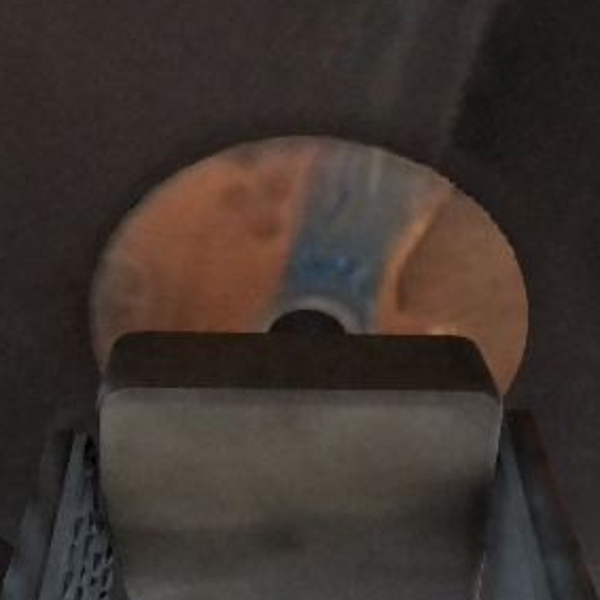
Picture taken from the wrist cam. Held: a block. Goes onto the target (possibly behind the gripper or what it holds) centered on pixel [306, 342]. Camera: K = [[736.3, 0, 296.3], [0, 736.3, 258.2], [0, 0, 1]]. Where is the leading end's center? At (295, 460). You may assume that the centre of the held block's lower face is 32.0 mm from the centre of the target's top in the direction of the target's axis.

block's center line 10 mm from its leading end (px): (295, 508)
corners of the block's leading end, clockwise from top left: (83, 332), (500, 325), (459, 560), (136, 565)
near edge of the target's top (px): (312, 138)
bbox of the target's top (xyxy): [88, 140, 528, 489]
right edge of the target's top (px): (526, 348)
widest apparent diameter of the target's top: 440 px
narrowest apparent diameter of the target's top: 349 px
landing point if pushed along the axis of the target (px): (298, 343)

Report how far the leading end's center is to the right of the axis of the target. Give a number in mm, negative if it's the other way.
-1.6
